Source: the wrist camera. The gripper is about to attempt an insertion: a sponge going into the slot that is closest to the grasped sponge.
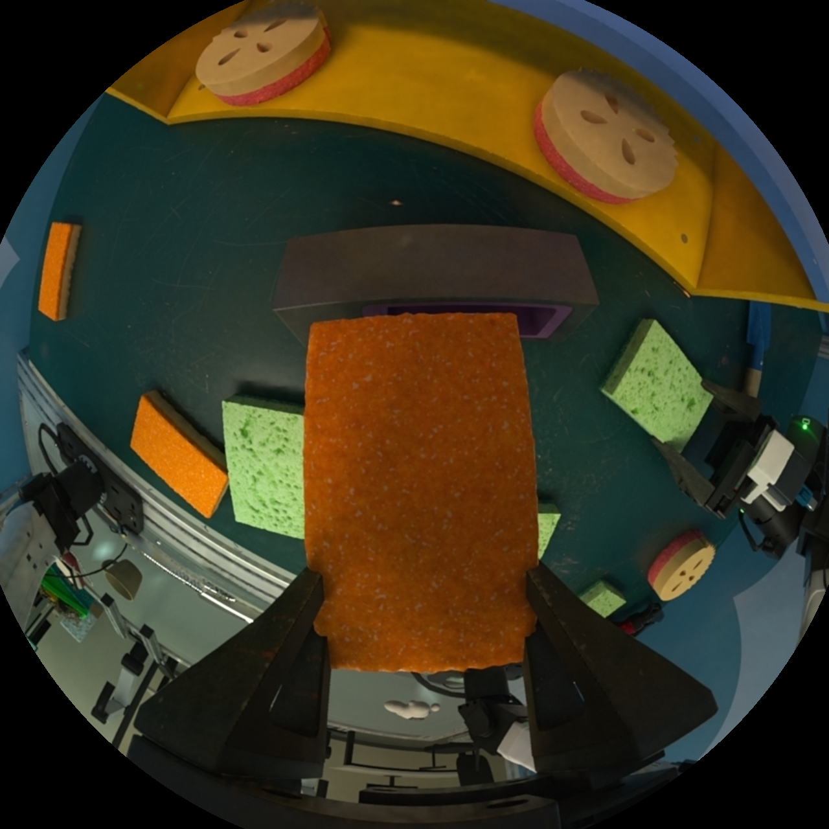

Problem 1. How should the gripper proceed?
Shift the sponge 21 mm right and 24 mm farther from the camera. Then guide it straight in.
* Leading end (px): (413, 326)
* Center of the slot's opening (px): (468, 321)
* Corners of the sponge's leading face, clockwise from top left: (309, 319), (515, 310), (501, 337), (326, 344)
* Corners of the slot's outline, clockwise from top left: (377, 307), (558, 308), (538, 335), (385, 337)
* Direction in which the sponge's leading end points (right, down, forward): [-0.04, -0.98, 0.21]
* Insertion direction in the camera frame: [-0.03, -0.98, 0.20]

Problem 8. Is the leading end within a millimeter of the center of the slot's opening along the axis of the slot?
No
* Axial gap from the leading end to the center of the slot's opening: 14 mm
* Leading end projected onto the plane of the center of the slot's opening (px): (412, 293)
